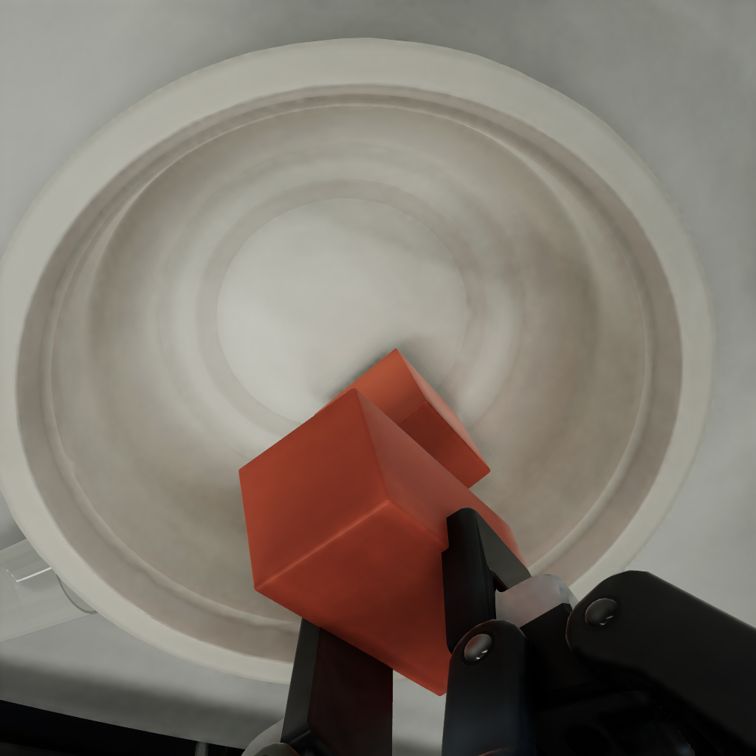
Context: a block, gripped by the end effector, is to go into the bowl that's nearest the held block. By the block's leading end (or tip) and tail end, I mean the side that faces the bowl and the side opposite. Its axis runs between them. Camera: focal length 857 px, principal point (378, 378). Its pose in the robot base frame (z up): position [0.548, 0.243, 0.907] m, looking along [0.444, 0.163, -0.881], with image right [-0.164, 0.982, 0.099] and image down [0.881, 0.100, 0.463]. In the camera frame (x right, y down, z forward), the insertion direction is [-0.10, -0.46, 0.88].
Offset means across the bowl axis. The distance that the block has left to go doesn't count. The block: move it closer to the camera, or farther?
Closer
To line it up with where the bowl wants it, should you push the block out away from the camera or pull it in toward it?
Pull in
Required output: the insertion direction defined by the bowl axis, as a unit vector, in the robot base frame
[0.00, 0.00, -1.00]
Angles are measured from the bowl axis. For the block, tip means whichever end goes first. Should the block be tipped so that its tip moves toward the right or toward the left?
Its tip should move toward the right.
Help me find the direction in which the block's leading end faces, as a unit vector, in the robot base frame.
[-0.19, -0.15, -0.97]
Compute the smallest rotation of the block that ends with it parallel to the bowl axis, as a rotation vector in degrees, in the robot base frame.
[9, -11, 0]
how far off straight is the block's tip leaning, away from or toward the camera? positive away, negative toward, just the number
-13°
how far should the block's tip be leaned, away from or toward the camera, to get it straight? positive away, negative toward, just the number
+13°
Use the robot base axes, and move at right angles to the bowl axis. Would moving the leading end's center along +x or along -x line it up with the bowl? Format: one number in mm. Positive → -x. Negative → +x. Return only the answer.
12
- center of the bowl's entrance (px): (360, 426)
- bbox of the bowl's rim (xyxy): [19, 88, 677, 664]
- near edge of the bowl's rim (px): (302, 88)
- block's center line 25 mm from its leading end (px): (412, 595)
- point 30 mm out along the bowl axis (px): (374, 510)
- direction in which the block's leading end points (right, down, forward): [-0.21, -0.63, 0.74]
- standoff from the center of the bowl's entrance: 9 mm
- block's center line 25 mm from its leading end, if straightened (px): (397, 577)
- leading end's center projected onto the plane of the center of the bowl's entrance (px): (379, 475)
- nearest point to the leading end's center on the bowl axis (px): (364, 448)
